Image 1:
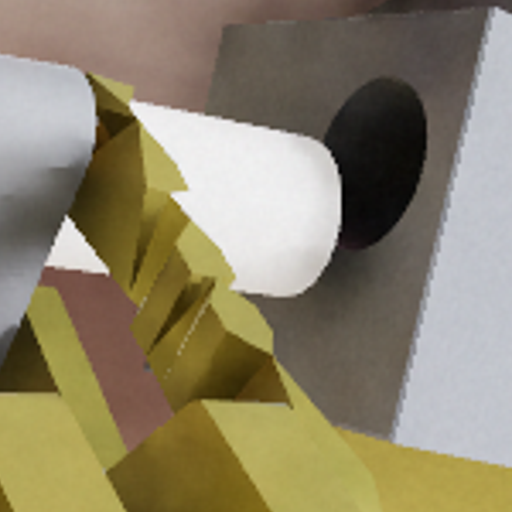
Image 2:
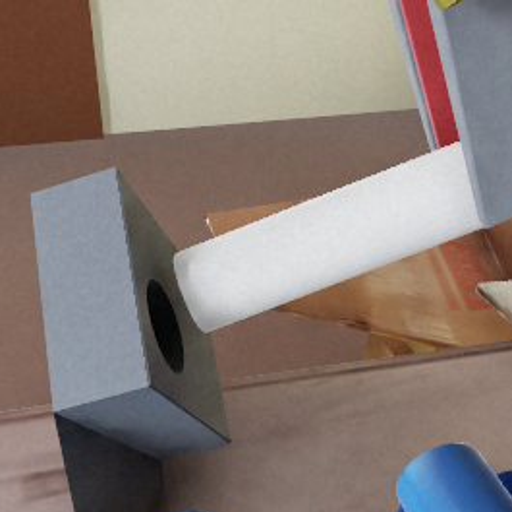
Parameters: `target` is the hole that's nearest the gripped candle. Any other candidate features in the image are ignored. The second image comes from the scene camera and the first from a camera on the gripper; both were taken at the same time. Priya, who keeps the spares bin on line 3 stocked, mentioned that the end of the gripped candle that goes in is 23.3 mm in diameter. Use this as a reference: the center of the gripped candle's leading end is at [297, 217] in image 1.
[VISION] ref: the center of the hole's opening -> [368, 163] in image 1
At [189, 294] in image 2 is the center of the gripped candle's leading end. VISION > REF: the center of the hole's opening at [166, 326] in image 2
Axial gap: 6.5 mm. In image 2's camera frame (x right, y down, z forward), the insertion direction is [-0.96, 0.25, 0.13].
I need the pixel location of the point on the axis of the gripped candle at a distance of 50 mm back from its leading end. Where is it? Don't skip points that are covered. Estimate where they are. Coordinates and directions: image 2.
[358, 229]
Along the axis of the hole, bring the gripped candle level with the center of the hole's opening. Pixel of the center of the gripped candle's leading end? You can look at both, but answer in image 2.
[167, 300]
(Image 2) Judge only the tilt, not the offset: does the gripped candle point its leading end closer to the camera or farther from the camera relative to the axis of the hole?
closer
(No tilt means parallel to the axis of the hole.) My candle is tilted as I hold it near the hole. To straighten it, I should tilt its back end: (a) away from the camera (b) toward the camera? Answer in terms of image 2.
b
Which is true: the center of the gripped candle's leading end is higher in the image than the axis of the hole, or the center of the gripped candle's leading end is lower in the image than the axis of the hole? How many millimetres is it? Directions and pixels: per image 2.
higher, 7 mm
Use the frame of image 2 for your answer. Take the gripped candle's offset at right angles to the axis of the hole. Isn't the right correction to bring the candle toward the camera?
Yes
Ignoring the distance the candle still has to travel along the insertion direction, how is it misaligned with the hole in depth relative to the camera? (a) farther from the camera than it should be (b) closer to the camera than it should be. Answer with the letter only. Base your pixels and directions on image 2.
a
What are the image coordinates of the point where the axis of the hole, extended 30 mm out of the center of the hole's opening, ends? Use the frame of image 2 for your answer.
[273, 296]
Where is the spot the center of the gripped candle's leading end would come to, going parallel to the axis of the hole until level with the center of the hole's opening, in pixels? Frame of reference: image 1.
[332, 228]
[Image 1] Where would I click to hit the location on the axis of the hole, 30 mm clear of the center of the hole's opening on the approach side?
[195, 106]
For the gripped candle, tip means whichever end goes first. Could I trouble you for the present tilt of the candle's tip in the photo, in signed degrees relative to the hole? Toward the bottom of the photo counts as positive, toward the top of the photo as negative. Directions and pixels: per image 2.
+5°
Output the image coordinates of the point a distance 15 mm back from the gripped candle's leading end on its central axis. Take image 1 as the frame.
[209, 202]
